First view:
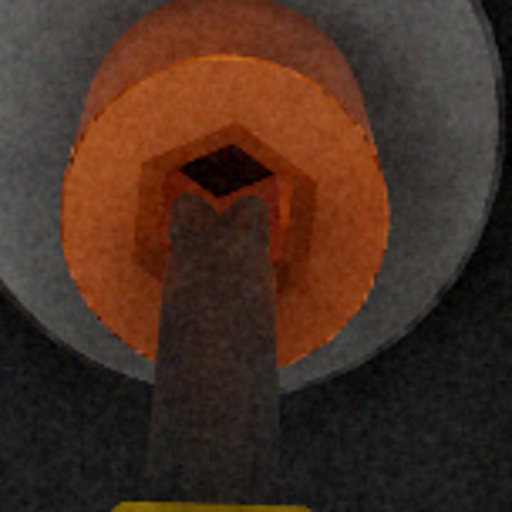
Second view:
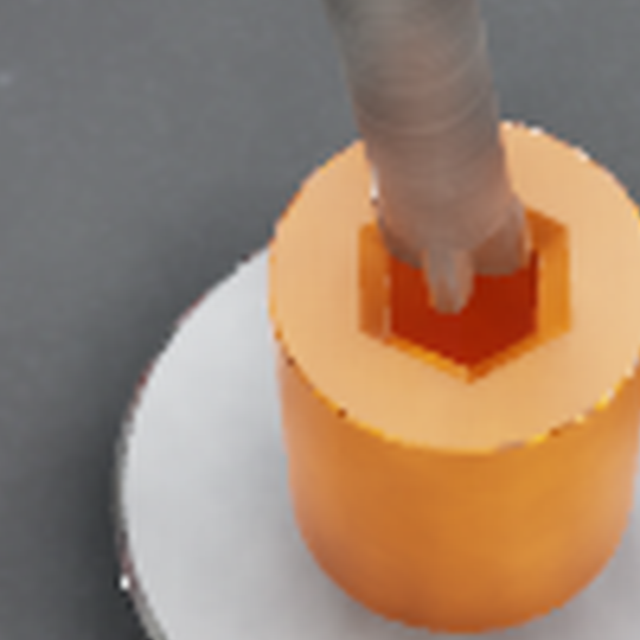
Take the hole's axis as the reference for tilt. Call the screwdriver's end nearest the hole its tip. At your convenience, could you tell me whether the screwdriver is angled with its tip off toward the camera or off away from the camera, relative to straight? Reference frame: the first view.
Toward
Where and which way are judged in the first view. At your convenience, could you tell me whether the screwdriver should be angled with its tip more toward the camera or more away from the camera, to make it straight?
Away
